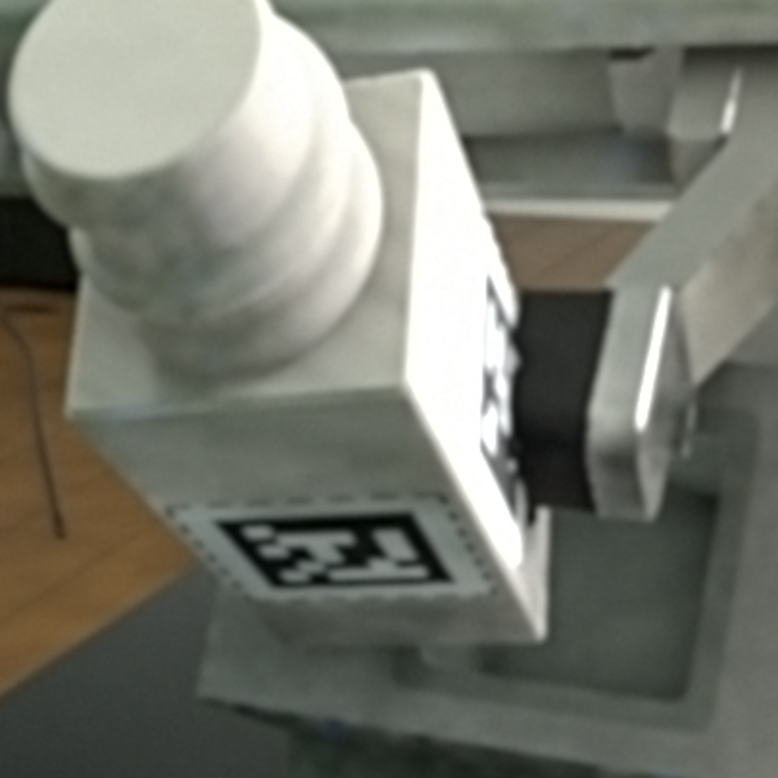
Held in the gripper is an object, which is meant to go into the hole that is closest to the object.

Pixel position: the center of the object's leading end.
[416, 522]
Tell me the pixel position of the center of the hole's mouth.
[570, 552]
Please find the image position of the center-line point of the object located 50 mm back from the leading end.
[289, 314]
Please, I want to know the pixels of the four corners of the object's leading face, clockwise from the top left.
[301, 413], [551, 395], [544, 644], [282, 648]
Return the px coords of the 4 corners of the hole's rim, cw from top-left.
[464, 413], [730, 436], [685, 704], [418, 663]
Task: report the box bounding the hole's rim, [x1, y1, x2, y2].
[418, 413, 730, 704]
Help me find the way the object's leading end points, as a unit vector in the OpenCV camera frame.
[0.36, 0.33, 0.87]
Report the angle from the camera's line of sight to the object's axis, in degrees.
26 degrees
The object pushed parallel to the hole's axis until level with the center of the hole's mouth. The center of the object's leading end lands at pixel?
[461, 560]
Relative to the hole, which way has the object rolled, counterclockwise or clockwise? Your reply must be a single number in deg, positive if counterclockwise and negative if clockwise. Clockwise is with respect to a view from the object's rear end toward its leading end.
10
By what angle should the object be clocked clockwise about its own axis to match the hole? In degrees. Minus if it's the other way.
10
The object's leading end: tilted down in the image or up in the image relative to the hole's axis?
Down
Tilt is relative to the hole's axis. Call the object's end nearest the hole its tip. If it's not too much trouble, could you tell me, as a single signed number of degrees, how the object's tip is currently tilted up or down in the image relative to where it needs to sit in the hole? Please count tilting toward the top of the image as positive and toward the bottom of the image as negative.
-9°
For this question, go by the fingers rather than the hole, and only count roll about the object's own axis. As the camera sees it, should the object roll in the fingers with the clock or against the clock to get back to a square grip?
with the clock
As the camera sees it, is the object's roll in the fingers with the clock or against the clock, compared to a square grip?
against the clock
